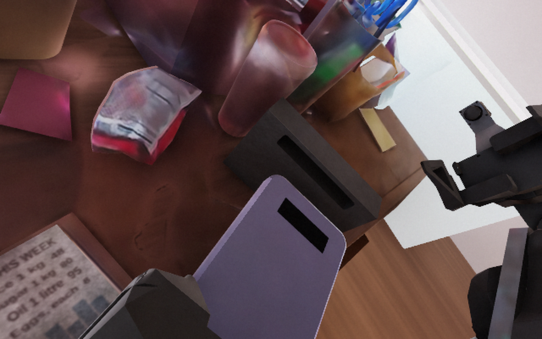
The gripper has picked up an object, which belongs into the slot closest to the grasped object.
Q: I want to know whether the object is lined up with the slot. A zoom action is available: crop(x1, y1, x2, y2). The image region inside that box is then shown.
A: crop(200, 19, 520, 339)
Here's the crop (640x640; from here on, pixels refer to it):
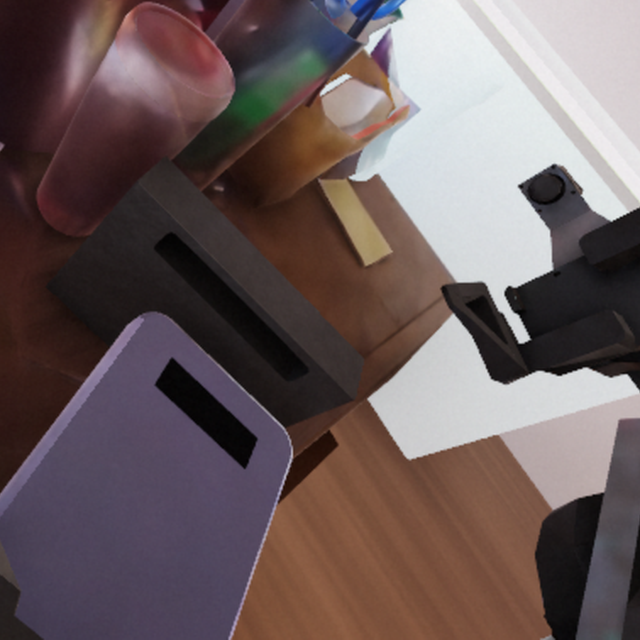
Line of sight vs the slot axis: 40°
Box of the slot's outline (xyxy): [152, 229, 312, 383]

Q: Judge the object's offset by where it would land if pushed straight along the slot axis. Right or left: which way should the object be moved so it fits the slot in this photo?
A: left

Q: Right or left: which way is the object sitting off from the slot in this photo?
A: right
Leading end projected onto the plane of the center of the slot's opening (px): (241, 332)
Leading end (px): (219, 375)

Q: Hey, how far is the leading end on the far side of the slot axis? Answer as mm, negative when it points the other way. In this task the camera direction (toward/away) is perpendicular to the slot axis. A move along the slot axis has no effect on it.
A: 8.9

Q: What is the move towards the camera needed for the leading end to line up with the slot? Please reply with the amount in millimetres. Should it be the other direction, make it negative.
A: 8.9
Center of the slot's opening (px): (232, 309)
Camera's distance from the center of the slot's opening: 21.8 cm
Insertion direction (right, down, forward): [0.44, -0.55, 0.71]
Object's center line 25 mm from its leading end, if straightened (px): (195, 422)

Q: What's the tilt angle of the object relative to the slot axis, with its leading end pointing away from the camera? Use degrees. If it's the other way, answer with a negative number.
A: -5
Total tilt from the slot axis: 5°
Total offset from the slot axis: 12.0 mm
